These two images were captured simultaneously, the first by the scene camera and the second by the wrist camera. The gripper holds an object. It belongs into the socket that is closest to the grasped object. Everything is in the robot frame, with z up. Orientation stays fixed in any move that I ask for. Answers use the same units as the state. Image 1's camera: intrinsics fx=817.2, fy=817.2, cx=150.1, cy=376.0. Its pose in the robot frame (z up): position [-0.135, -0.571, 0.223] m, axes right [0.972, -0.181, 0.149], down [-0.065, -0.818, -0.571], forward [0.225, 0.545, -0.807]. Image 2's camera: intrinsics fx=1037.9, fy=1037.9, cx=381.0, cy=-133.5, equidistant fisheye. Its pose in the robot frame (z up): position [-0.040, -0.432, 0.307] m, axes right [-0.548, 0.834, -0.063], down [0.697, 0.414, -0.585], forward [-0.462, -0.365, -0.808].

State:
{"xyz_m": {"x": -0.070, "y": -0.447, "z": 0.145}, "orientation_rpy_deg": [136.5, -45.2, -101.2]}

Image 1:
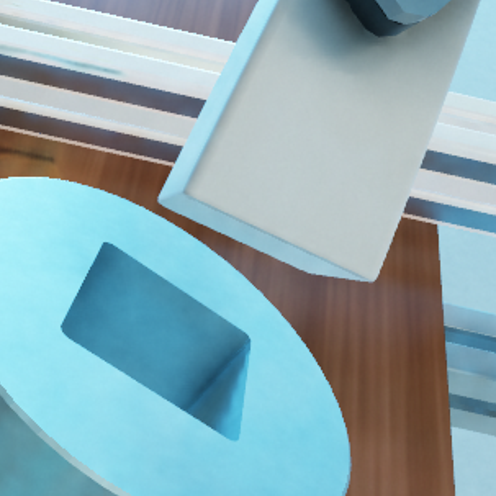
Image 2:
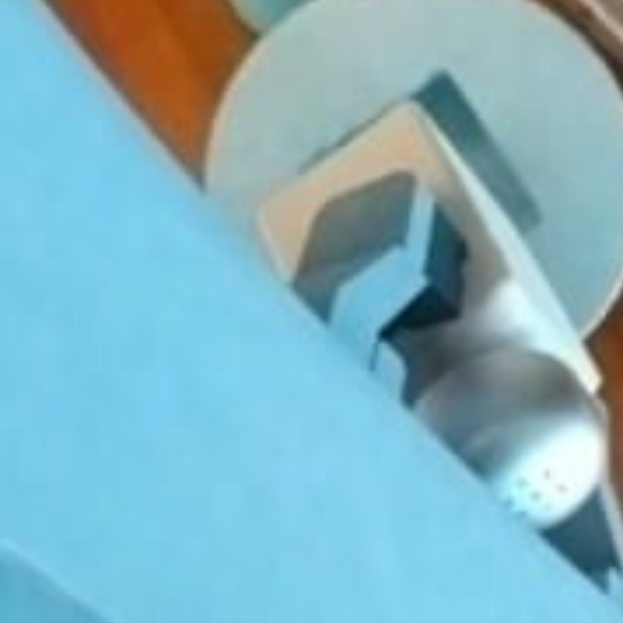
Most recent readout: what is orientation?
[136.5, -45.2, -101.2]
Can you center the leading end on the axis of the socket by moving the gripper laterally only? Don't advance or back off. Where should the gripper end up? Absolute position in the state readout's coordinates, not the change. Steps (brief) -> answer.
Now at {"x": -0.070, "y": -0.447, "z": 0.145}
Move by {"x": -0.001, "y": 0.001, "z": 0.001}
x: -0.070 - 0.001 = -0.071
y: -0.447 + 0.001 = -0.446
z: 0.145 + 0.001 = 0.146
Final answer: {"x": -0.071, "y": -0.446, "z": 0.146}
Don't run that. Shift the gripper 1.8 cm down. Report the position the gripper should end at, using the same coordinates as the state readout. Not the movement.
{"x": -0.070, "y": -0.447, "z": 0.127}
